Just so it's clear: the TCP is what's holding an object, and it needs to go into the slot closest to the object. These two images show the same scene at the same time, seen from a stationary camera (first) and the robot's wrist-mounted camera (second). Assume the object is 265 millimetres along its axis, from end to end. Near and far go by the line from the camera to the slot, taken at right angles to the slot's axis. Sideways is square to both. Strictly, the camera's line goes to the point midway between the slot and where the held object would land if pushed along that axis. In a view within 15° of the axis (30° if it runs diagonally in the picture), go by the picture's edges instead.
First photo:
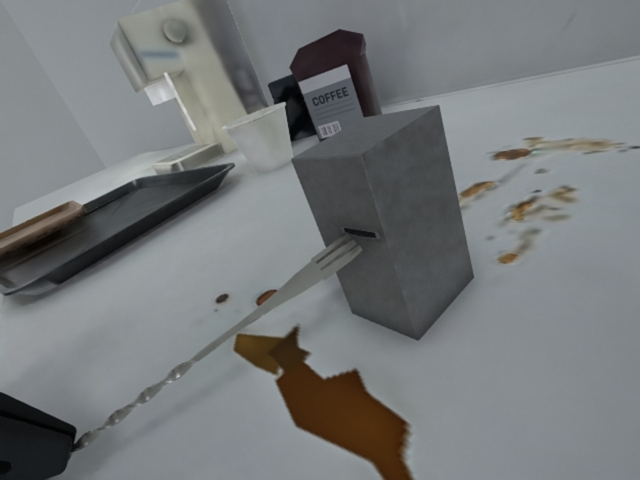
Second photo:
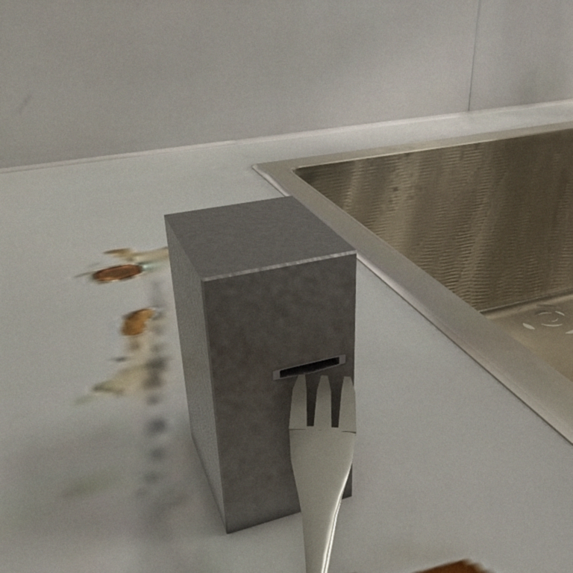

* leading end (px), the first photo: [354, 241]
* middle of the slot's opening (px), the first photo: [359, 233]
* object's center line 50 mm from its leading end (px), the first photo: [242, 322]
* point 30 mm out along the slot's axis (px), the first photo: [301, 279]
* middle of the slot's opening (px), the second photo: [309, 367]
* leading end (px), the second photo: [324, 377]
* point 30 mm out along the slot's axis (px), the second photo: [361, 439]
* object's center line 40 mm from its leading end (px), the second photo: [318, 522]
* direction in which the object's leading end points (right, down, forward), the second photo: [0.07, -0.63, 0.77]
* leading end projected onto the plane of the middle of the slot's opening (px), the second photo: [317, 367]
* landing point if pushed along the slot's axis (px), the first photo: [363, 234]
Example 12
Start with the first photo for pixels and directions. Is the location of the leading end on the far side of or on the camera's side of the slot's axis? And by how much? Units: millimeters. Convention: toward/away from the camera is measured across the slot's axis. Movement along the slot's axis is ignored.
camera's side, 1.5 mm
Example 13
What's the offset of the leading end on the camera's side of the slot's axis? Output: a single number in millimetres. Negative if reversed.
1.5
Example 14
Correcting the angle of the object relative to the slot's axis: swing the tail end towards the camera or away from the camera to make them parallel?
towards
